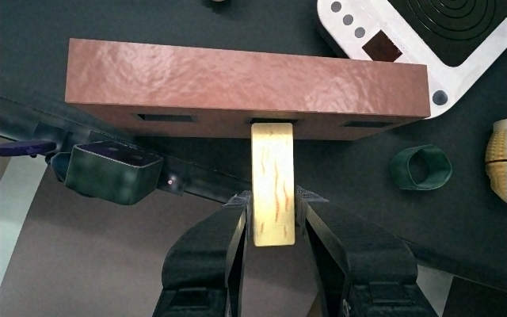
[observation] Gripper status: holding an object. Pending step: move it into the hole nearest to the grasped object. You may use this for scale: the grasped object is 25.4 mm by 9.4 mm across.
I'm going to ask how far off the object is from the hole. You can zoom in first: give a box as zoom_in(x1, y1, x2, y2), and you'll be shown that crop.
zoom_in(190, 80, 390, 280)
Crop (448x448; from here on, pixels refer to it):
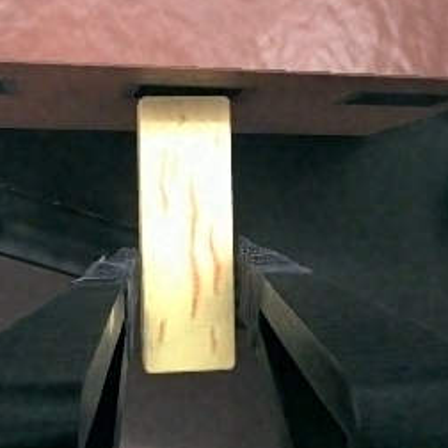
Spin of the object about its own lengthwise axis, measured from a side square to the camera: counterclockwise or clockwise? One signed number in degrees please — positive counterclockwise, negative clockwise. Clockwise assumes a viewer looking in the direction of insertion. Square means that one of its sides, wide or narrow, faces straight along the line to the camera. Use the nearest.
-9
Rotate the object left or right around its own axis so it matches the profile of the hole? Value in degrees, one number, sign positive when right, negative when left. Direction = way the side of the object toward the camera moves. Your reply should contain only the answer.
4
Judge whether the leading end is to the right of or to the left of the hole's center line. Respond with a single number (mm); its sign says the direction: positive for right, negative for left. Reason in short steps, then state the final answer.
Leading end at (182, 98), hole at (187, 93)
Gap along the axis ≈ 1.3 mm
Pushed straight in, it lands at (182, 93)
Its miss has a component of 5.4 px left
Scale that way ≈ 3.55 px/mm
Offset = 5.4 / 3.55 = 1.5 mm
Answer: -1.5
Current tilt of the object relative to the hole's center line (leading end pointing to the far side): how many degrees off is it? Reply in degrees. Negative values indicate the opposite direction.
-5
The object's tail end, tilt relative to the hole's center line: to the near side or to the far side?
far side
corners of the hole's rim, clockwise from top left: (139, 85), (245, 88), (230, 100), (133, 97)
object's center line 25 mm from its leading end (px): (184, 186)
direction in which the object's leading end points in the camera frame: [-0.02, -1.00, 0.01]
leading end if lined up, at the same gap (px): (187, 98)
